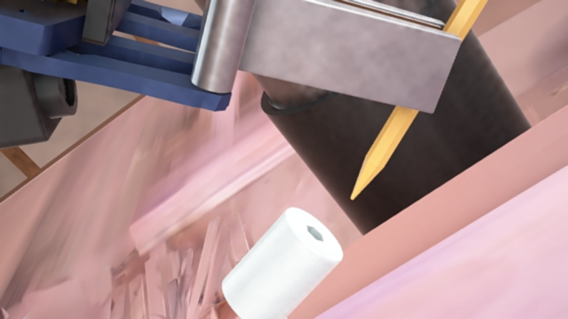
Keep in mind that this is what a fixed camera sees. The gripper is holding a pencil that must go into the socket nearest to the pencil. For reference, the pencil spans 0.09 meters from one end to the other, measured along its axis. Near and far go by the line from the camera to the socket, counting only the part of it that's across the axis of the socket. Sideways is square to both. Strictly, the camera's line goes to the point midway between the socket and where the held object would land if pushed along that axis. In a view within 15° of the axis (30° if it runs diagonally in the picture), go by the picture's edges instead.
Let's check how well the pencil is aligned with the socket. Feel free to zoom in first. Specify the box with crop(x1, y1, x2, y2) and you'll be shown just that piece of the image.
crop(260, 110, 450, 300)
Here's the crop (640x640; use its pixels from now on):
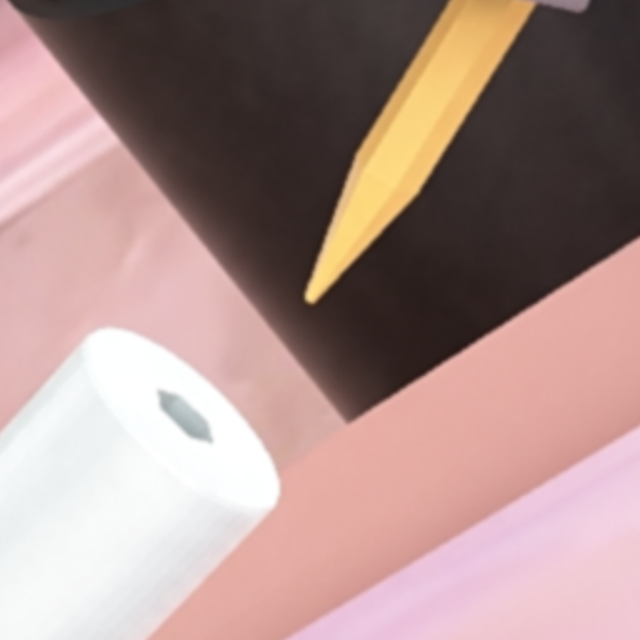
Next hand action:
Swing the pencil's back end 11° right and 5° to the far side, pivoting on its leading end. Shift the pencil 0.0010 m left and 0.0026 m to the far side. Then guide it straight in.
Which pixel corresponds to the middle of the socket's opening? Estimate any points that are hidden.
(185, 416)
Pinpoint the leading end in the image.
(309, 299)
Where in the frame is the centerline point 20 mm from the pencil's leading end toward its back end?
(421, 118)
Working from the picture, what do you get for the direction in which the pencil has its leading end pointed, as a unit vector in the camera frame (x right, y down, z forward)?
[-0.46, 0.82, 0.35]
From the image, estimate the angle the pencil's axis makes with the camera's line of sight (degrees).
70
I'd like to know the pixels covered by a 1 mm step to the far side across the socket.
3.7
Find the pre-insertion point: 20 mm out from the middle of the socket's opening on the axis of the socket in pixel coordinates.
(325, 265)
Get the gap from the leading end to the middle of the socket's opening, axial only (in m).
0.0173
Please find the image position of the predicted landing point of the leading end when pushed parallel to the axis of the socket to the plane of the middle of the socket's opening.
(186, 430)
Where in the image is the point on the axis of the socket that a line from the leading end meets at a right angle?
(306, 286)
